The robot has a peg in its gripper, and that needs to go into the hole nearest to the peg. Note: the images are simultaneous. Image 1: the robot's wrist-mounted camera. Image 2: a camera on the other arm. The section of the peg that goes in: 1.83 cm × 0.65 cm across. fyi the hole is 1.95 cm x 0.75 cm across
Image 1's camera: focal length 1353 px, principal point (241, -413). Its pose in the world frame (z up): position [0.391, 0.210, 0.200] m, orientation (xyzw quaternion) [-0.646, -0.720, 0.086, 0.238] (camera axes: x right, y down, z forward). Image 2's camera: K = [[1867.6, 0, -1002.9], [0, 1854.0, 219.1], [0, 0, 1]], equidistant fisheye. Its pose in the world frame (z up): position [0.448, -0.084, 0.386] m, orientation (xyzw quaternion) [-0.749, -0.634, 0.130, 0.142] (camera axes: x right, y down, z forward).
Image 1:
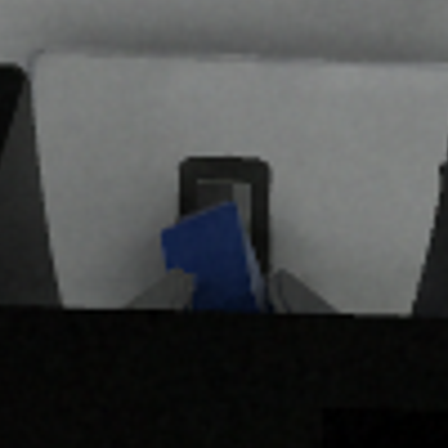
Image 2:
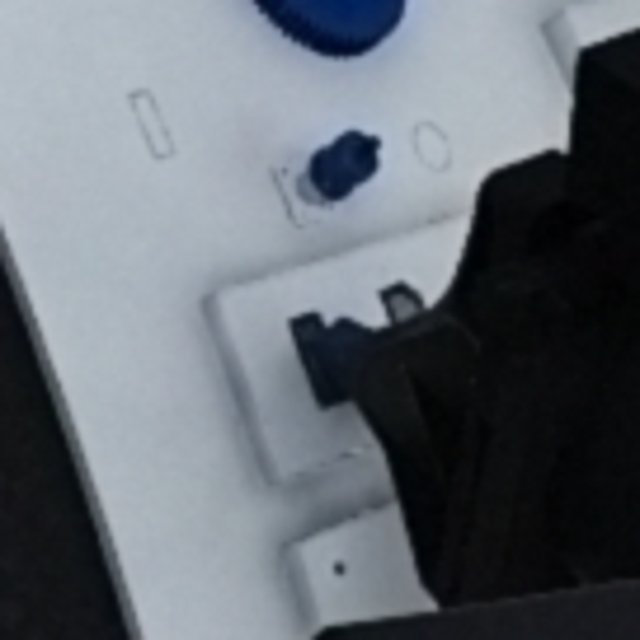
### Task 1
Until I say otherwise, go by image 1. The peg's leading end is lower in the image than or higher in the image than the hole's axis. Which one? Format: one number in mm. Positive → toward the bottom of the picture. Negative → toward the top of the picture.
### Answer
2.2
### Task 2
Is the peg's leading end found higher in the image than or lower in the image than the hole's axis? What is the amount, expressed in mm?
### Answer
Lower, 2.2 mm
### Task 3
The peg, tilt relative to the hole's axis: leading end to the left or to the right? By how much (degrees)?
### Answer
Right, 12.6°
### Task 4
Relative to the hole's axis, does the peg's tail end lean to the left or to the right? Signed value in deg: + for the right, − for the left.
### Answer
-12.6
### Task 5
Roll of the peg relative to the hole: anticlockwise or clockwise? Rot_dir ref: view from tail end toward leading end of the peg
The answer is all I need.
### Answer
Anticlockwise
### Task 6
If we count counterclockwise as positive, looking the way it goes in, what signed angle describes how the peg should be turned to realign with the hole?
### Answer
-22.5°
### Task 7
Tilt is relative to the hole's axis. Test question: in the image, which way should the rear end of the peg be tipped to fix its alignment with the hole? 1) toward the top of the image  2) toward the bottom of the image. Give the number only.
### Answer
1
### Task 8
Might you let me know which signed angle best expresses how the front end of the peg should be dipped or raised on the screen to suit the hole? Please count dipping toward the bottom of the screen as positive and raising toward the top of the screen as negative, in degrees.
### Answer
+13.7°
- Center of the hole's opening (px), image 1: (223, 262)
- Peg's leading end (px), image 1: (229, 283)
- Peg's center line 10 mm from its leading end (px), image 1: (229, 307)
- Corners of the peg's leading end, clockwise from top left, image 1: (179, 217), (228, 197), (280, 349), (231, 370)
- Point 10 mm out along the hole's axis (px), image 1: (242, 263)
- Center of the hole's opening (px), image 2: (319, 359)
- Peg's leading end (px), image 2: (330, 363)
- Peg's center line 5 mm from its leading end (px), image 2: (339, 362)
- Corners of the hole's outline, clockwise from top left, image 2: (296, 327), (316, 320), (342, 391), (322, 399)
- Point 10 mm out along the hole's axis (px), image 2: (342, 346)
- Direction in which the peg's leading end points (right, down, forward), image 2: [0.18, 0.10, 0.98]
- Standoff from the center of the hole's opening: 3.3 mm
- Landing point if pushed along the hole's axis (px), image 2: (322, 367)
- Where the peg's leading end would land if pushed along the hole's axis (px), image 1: (223, 282)
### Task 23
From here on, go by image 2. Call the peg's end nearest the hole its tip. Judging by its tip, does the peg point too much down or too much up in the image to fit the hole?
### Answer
up
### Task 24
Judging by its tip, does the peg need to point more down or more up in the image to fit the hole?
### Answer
down
